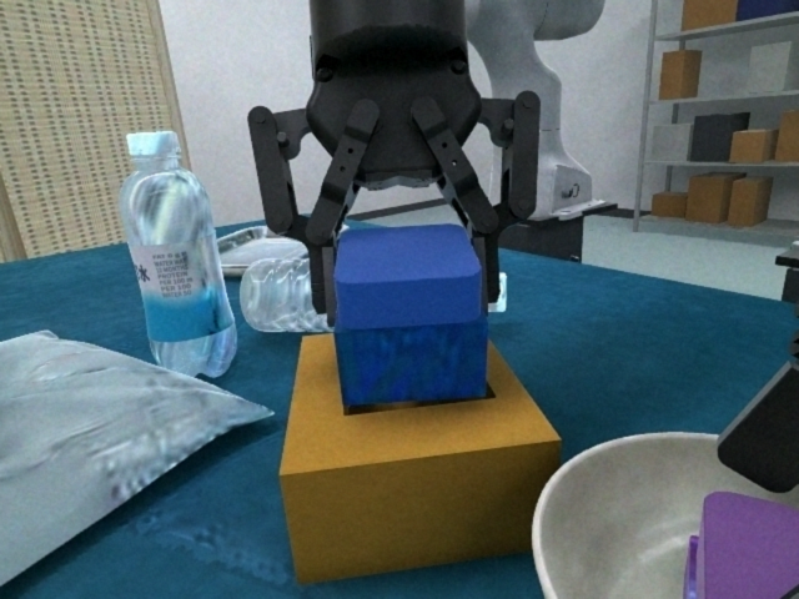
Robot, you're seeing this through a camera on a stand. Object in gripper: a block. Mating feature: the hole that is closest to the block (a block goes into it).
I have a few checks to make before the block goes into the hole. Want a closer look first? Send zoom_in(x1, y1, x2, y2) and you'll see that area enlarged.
zoom_in(260, 170, 590, 500)
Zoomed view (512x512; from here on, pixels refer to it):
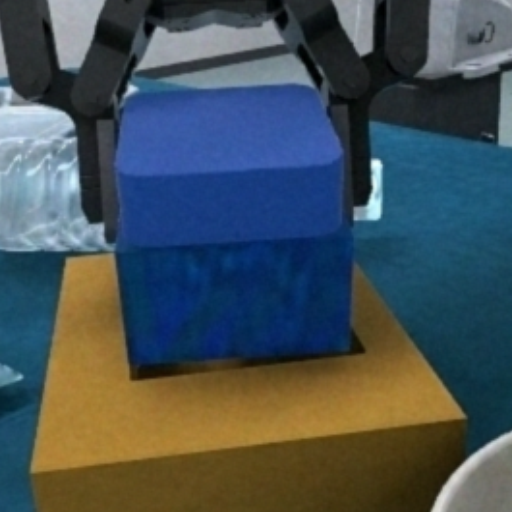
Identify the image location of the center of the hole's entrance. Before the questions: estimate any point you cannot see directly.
(234, 313)
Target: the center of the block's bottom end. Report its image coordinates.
(232, 293)
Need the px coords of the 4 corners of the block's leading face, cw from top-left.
(137, 247), (316, 235), (350, 350), (127, 365)
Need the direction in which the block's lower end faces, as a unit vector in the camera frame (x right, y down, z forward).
[0.05, 0.88, 0.48]
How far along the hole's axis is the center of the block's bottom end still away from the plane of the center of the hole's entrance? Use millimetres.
6 mm
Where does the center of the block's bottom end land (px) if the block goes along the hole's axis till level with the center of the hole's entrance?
(233, 311)
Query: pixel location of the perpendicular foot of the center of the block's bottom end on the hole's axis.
(232, 294)
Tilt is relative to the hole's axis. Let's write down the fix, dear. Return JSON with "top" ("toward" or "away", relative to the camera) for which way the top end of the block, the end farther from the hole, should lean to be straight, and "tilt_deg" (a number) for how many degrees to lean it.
{"top": "away", "tilt_deg": 9}
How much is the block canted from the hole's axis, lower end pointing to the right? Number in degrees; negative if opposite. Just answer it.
-1
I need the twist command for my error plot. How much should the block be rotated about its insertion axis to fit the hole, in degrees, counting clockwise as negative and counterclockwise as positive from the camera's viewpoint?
5°
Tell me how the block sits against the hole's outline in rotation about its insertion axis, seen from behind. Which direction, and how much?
Clockwise, 5 degrees
